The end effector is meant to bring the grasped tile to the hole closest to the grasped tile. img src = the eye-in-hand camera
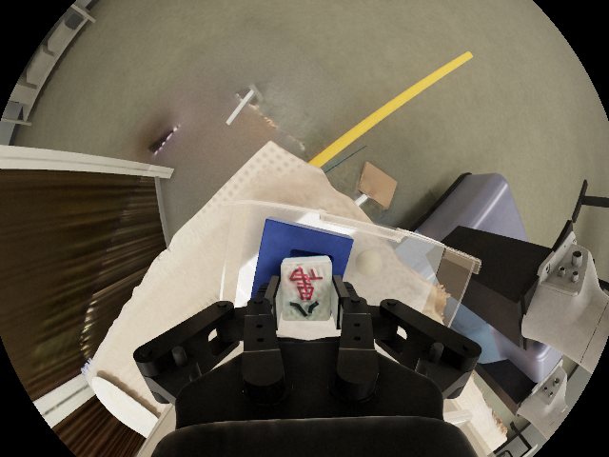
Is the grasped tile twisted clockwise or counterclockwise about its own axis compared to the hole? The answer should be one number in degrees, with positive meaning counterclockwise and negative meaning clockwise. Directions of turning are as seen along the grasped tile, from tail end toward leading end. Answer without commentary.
14
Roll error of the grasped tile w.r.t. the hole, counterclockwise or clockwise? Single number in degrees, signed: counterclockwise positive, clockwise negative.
14
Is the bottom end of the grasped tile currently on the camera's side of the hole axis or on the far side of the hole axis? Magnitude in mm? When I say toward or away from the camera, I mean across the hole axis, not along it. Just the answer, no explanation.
0.0 mm
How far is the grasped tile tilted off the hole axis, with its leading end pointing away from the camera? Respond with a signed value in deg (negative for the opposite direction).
3
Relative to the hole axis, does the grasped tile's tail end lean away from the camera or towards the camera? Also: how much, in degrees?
towards, 3°
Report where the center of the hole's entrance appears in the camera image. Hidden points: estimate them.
(306, 278)
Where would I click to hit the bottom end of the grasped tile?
(306, 283)
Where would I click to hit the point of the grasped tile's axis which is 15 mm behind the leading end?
(306, 290)
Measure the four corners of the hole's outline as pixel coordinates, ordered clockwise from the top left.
(291, 246), (334, 256), (320, 306), (279, 297)
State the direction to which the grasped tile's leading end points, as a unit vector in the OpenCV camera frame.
[0.00, -0.09, 1.00]
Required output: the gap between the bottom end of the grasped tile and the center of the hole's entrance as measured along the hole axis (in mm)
12.2 mm
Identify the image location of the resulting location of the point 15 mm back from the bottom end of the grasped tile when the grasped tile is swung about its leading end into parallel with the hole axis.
(306, 292)
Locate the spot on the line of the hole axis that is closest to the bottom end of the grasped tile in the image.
(306, 283)
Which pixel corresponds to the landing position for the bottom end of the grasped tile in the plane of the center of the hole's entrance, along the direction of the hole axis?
(305, 278)
